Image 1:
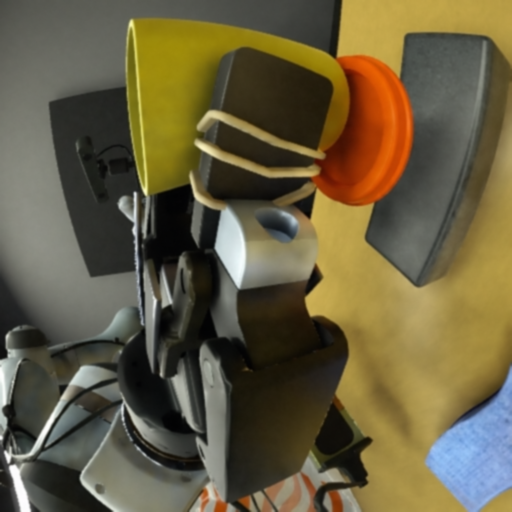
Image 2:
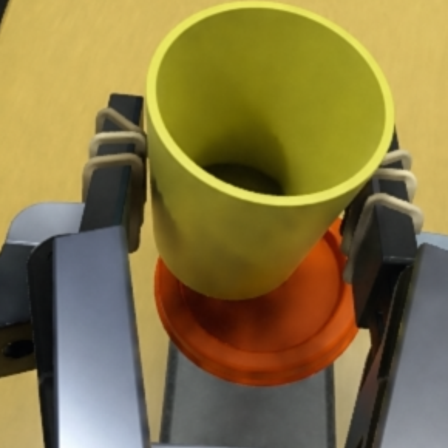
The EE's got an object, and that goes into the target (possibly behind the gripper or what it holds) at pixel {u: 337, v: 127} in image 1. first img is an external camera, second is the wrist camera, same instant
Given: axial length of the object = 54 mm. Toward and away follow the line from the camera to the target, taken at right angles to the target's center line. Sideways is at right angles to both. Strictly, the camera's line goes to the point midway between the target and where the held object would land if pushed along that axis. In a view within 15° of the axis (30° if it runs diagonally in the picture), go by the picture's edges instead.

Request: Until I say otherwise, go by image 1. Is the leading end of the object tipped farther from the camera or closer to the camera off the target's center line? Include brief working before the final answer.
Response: If it were straight, the object would be seen about 59° from end-on
It's seen about 50° from end-on
Its rear end leans 59 - 50 = 9° closer to the camera, so its leading end points farther from the camera
Answer: Farther
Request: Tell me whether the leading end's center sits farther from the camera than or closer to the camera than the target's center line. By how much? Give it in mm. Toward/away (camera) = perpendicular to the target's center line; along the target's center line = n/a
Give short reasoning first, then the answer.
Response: Image 1: leading end at (308, 101), target at (337, 127)
Image 2: leading end at (229, 228), target at (262, 270)
Let g be the gap along the axis, d the offset away from image 1's camera, and s the offset downward in image 1
s ≈ -7.5 mm
In image 1 it looks 9.8 mm out along the axis: 0.8 g + 0.6 d + 0.03 s = 9.8
In image 2 it looks -8.0 mm across the axis (right is positive): -1.0 d + 0.04 s = -8.0
Solving: g = 6.8 mm, d = 7.7 mm
Answer: Farther, 7.7 mm
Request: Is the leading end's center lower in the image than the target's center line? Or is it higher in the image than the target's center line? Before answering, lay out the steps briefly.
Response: Leading end at (308, 101), target at (337, 127)
Gap along the axis ≈ 6.8 mm
Pushed straight in, it lands at (325, 104)
Its miss has a component of 21.7 px up in the image
Scale that way ≈ 2.89 px/mm
Offset = 21.7 / 2.89 = 7.5 mm
Answer: Higher
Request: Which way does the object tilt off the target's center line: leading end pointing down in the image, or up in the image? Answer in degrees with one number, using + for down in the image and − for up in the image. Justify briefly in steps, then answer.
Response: Leading end at (308, 101)
50 mm back along its center line: (147, 106)
If it were straight, that would be at (146, 99)
The difference has a component of 7.8 px down in the image
At about 3.63 px/mm, that's 7.8 / 3.63 = 2.1 mm
Its rear end leans asin(2.1 / 50) = 2° that way, so its leading end points up in the image
Answer: -2
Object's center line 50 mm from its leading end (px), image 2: (269, 105)
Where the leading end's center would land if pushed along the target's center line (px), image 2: (230, 242)
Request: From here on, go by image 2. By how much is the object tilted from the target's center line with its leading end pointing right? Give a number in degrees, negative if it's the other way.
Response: -10
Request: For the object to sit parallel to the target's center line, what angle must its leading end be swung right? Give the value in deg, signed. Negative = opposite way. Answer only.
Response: 10
